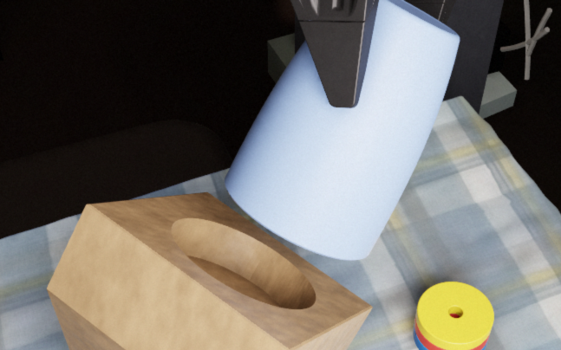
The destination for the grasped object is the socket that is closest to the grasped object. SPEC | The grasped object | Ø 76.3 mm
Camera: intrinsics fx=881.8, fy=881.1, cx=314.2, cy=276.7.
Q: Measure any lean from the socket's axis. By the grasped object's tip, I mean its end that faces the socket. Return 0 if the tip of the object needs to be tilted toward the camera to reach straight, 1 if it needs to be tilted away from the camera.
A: 0
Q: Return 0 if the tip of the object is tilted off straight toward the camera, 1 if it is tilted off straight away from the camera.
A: 1
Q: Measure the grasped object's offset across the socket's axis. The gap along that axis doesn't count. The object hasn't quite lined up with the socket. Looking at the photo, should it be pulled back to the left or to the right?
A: It should be pulled back to the left.
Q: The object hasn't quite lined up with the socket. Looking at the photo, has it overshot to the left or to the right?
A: It has overshot to the right.
